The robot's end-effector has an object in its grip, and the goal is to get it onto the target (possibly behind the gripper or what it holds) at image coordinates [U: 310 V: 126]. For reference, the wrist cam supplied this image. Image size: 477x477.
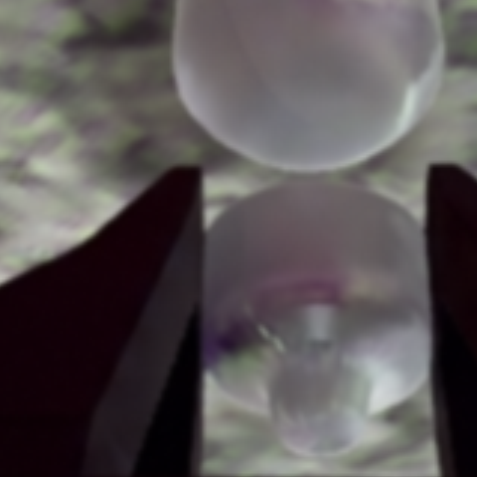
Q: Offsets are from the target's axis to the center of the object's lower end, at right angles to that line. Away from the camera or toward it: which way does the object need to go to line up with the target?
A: away
